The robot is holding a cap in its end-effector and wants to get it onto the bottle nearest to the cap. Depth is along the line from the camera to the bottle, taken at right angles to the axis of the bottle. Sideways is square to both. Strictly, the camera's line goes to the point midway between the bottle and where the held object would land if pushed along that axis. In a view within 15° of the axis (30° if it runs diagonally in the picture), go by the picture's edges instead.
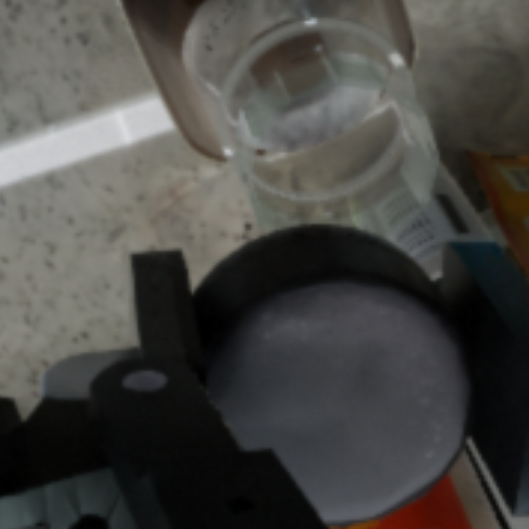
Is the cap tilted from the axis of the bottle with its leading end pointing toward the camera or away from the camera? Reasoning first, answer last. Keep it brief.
Leading end at [311, 350]
10 mm back along its center line: [324, 382]
If it were straight, that would be at [323, 388]
The difference has a component of 5.7 px toward the camera
At about 6.07 px/mm, that's 5.7 / 6.07 = 0.9 mm
Its rear end leans asin(0.9 / 10) = 5° that way, so its leading end points away from the camera
Answer: away
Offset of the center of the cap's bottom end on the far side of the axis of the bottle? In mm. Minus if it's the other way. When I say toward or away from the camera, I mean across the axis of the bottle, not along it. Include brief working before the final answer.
Leading end at [311, 350], bottle at [340, 171]
Gap along the axis ≈ 43.0 mm
Pushed straight on, it lands at [271, 222]
Its miss has a component of 22.4 px away from the camera
Scale that way ≈ 5.1 px/mm
Offset = 22.4 / 5.1 = 4.4 mm
Answer: 4.4
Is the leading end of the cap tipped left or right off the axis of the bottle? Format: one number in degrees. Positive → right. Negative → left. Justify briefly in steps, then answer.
Leading end at [311, 350]
10 mm back along its center line: [324, 382]
If it were straight, that would be at [323, 388]
The difference has a component of 2.7 px right
At about 7.32 px/mm, that's 2.7 / 7.32 = 0.4 mm
Its rear end leans asin(0.4 / 10) = 2° that way, so its leading end points left
Answer: -2
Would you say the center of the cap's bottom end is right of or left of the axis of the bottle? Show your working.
Leading end at [311, 350], bottle at [340, 171]
Gap along the axis ≈ 43.0 mm
Pushed straight on, it lands at [271, 222]
Its miss has a component of 83.2 px left
Scale that way ≈ 5.74 px/mm
Offset = 83.2 / 5.74 = 14.5 mm
Answer: left
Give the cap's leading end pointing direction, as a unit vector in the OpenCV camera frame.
[-0.03, -0.35, 0.94]
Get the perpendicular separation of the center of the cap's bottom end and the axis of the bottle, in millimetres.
15.1 mm
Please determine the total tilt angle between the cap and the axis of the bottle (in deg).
6°
